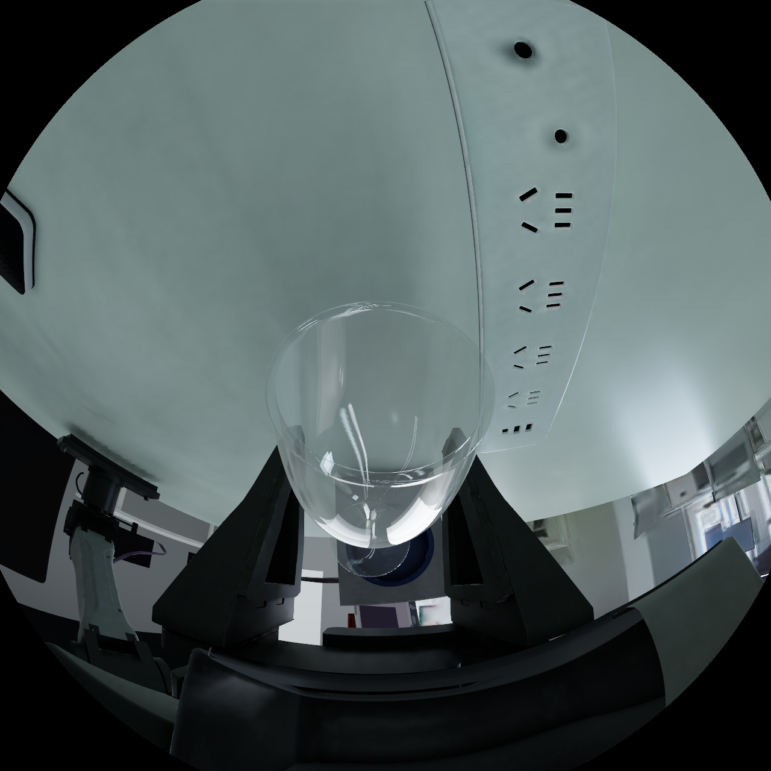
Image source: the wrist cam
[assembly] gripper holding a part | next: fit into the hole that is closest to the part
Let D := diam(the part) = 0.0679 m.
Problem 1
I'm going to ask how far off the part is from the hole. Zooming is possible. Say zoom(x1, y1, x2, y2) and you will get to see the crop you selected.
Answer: zoom(90, 320, 450, 680)
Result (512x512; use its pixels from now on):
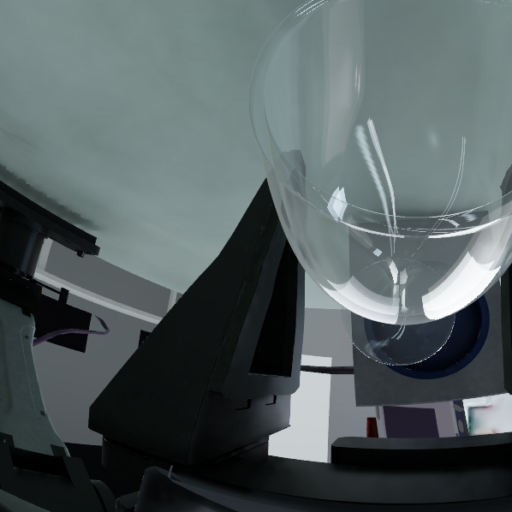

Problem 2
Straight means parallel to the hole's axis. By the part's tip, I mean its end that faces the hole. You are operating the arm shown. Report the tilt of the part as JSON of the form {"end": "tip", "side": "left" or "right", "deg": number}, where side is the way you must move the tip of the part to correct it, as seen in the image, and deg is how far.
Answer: {"end": "tip", "side": "right", "deg": 5.9}

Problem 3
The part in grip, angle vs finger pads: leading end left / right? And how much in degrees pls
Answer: left, 0.4°

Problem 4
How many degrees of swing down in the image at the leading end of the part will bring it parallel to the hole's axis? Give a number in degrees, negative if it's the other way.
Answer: -0.9

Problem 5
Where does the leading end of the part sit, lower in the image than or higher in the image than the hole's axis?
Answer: higher

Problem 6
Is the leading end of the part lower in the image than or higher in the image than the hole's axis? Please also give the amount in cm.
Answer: higher, 0.34 cm
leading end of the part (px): (398, 311)
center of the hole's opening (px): (426, 319)
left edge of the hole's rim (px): (371, 318)
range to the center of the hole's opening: 27.2 cm
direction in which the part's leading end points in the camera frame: [-0.06, 0.63, 0.78]
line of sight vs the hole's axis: 7.3°
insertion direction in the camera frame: [0.04, 0.61, 0.79]

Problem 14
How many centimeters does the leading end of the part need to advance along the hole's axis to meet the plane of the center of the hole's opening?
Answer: Can't tell exactly when looking along the axis: probably 0.00 to 2.60 cm. A look from the side would help.
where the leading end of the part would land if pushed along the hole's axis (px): (400, 313)
